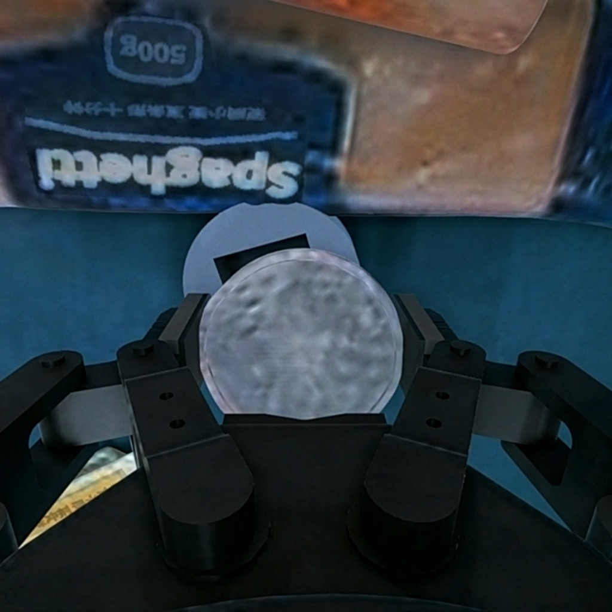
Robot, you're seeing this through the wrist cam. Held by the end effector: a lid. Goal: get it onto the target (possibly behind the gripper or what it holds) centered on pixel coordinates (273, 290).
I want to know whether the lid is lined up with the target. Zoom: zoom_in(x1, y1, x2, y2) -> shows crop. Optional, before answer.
zoom_in(110, 120, 460, 470)
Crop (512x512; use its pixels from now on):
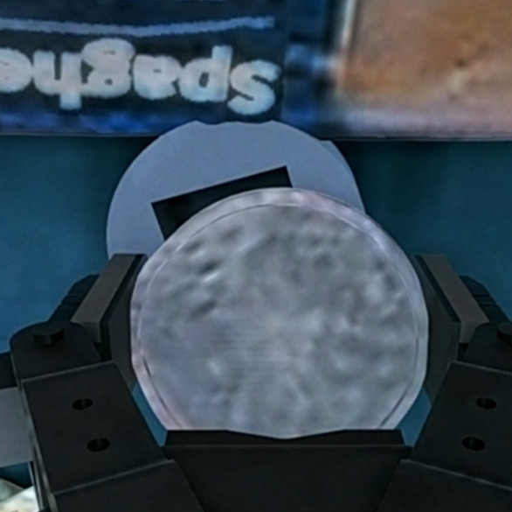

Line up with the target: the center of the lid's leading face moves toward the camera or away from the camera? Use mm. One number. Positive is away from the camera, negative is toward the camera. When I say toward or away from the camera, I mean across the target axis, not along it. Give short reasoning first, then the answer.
Leading end at [278, 332], target at [238, 249]
Gap along the axis ≈ 15.2 mm
Pushed straight on, it lands at [280, 302]
Its miss has a component of 47.2 px away from the camera
Scale that way ≈ 4.06 px/mm
Offset = 47.2 / 4.06 = 11.6 mm
Final answer: -11.6

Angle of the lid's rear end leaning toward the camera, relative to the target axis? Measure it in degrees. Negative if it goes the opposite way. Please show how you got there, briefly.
Leading end at [278, 332]
10 mm back along its center line: [279, 346]
If it were straight, that would be at [277, 355]
The difference has a component of 9.0 px toward the camera
At about 4.5 px/mm, that's 9.0 / 4.5 = 2.0 mm
Its rear end leans asin(2.0 / 10) = 12° that way, so its leading end points away from the camera
Final answer: 12

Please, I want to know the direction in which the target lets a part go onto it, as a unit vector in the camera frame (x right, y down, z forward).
[0.02, -0.38, 0.93]

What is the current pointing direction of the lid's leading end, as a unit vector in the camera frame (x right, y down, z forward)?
[-0.02, -0.19, 0.98]

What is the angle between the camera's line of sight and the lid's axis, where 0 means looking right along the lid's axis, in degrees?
16

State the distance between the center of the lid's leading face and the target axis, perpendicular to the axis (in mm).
16.1
